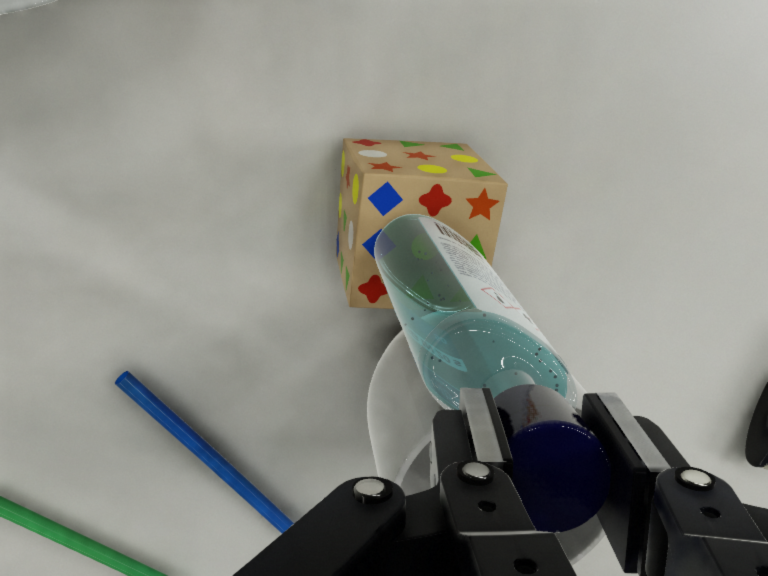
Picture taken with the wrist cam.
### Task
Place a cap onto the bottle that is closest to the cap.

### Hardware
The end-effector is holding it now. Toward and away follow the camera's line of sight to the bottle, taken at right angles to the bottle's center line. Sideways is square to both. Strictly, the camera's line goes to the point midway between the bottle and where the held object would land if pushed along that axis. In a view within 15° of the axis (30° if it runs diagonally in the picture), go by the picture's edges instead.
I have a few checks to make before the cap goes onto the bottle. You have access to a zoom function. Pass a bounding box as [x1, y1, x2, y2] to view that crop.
[370, 260, 660, 550]
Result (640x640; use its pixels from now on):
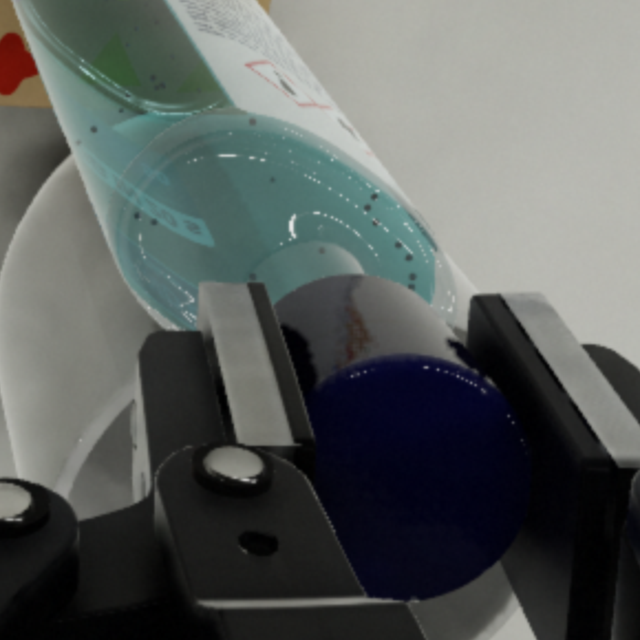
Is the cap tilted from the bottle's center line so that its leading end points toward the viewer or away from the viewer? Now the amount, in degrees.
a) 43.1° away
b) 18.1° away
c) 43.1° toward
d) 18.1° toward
b
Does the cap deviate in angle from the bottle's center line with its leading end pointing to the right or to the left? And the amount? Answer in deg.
Right, 1.1°
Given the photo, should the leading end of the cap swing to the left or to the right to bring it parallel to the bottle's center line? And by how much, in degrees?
Left, 1.1°
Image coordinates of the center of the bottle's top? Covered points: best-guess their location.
(304, 297)
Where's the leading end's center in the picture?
(348, 378)
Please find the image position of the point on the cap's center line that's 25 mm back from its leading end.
(400, 477)
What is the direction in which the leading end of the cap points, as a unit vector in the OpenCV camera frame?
[0.01, -0.17, 0.99]
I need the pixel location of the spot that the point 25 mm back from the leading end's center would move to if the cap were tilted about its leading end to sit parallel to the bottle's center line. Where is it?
(441, 536)
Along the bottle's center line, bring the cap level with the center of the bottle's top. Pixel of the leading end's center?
(301, 297)
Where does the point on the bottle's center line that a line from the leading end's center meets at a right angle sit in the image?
(352, 378)
